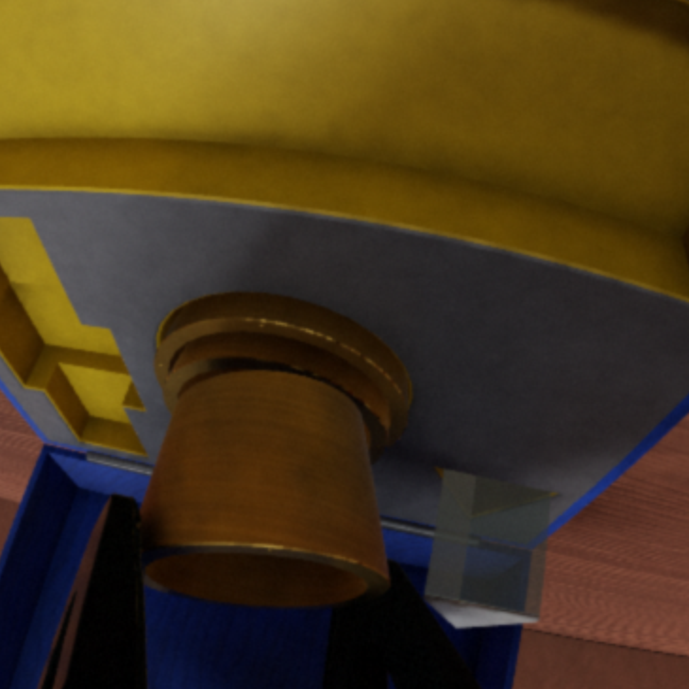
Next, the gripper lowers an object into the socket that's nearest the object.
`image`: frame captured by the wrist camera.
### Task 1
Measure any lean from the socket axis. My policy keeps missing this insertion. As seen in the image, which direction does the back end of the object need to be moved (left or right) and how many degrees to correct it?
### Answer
Left, 10 degrees

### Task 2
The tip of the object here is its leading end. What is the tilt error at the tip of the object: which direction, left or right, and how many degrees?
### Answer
Left, 10°

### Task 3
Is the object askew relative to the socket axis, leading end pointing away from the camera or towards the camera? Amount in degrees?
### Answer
away, 3 degrees

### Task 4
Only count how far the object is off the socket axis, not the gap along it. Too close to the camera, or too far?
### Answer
Too close.

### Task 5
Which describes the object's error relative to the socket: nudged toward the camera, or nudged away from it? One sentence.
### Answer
It's nudged toward the camera.
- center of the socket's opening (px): (272, 425)
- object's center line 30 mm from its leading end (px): (255, 583)
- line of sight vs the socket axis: 64 degrees
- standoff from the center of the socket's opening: 9 mm
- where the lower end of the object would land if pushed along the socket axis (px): (280, 378)
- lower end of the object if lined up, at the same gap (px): (262, 463)
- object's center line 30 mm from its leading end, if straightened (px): (223, 579)
